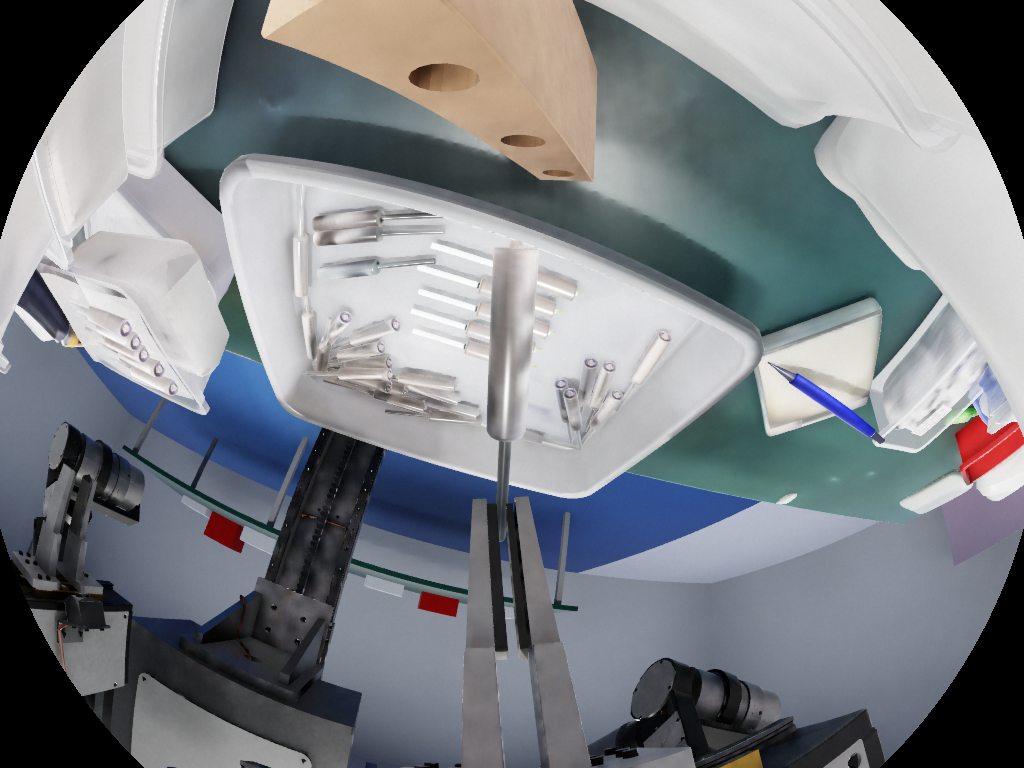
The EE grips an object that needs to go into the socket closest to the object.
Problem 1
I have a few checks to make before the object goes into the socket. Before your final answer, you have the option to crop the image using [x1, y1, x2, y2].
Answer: [360, 30, 710, 380]
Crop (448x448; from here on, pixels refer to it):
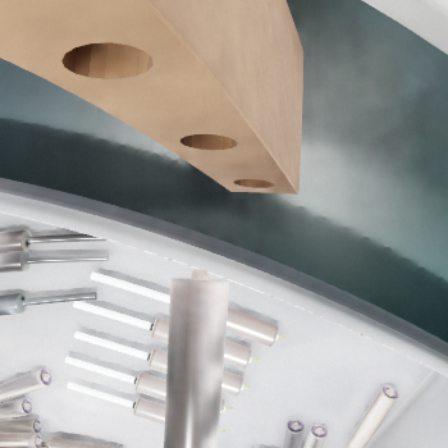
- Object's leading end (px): [200, 268]
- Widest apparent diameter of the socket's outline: 57 px
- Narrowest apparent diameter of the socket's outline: 15 px
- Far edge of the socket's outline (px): [208, 149]
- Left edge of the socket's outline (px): [179, 141]
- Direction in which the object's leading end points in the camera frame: [0.06, -0.93, -0.37]
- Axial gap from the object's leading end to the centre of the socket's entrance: 27 mm
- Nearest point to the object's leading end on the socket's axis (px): [201, 269]
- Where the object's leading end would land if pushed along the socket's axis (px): [208, 129]
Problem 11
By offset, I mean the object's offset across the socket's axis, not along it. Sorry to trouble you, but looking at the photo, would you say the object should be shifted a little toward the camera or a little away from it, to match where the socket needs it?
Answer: away
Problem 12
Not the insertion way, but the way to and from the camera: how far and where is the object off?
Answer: 9 mm too close to the camera
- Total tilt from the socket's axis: 1°
